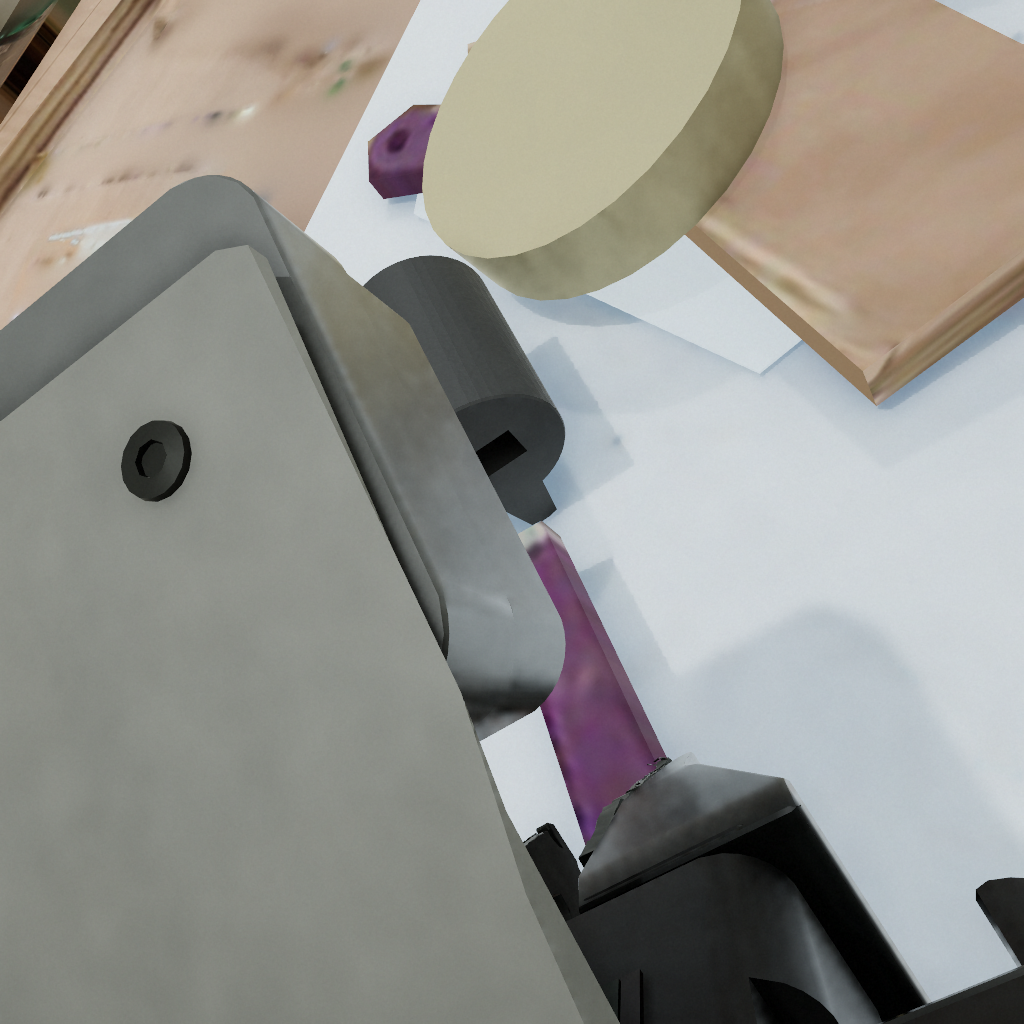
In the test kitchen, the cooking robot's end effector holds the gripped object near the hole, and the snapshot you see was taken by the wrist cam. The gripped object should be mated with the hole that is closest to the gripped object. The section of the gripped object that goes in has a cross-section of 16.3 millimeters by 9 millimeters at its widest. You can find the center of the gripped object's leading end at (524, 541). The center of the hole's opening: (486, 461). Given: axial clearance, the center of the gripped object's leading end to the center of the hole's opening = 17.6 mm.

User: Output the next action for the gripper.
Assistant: Swing the gripped object's rear end 3° to the right, pivoting on its leading end. Twist it 3° clockwise, as seen from its rear end. Move the gripped object 9.3 mm nearer to the camera. Then guide it straight in.

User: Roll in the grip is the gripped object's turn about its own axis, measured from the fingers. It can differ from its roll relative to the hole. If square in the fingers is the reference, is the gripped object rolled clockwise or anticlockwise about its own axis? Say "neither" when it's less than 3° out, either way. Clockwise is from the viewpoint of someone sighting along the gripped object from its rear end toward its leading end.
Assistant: neither
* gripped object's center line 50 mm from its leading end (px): (607, 750)
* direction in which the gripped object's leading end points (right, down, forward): [-0.30, -0.76, 0.57]
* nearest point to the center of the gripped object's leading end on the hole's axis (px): (514, 520)
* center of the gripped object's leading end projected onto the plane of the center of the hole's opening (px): (496, 484)
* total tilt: 3°
